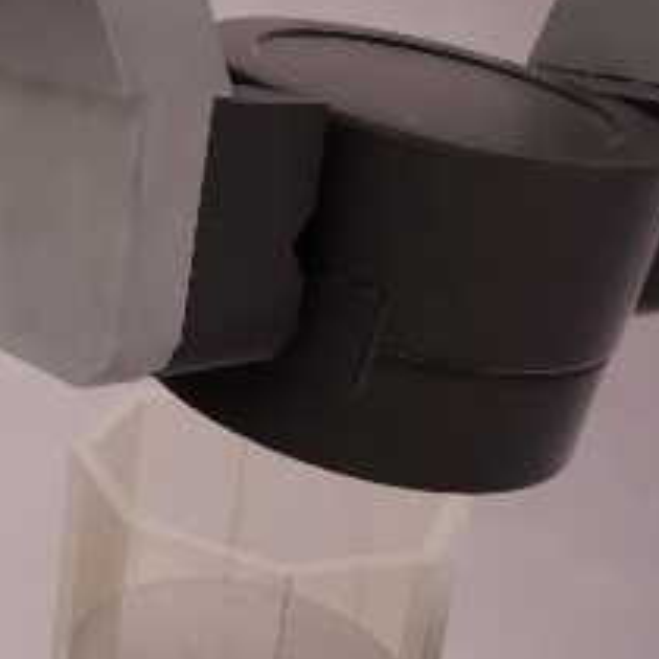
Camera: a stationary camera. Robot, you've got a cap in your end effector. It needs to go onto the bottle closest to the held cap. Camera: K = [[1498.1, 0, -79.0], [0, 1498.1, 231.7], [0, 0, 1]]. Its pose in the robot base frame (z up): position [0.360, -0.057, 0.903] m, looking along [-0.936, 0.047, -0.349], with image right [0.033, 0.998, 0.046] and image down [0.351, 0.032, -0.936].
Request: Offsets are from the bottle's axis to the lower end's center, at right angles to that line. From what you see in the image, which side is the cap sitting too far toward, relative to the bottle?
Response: The right
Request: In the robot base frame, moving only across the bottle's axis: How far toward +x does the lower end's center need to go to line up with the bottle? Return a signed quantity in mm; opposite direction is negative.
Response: +2.9
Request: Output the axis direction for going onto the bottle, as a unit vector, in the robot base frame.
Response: [0.00, 0.00, -1.00]
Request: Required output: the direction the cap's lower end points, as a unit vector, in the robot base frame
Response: [-0.02, -0.12, -0.99]
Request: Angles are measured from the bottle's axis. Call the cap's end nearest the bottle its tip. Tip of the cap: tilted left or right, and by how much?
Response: Left by 7°
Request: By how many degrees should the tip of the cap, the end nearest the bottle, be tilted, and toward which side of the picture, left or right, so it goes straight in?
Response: 7° to the right
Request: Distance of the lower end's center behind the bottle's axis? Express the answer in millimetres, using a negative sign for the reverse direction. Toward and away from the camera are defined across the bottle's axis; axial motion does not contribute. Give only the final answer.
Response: +4.6
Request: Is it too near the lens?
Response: No
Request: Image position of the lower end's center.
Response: (343, 376)
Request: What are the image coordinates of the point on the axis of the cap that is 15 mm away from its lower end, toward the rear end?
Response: (400, 190)
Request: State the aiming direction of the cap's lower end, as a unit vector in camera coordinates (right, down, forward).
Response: [-0.17, 0.92, 0.36]
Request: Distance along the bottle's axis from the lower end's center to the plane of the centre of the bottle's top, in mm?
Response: 6.2 mm
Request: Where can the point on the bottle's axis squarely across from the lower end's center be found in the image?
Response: (280, 391)
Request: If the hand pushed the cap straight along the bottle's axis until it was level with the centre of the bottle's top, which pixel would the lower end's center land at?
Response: (331, 449)
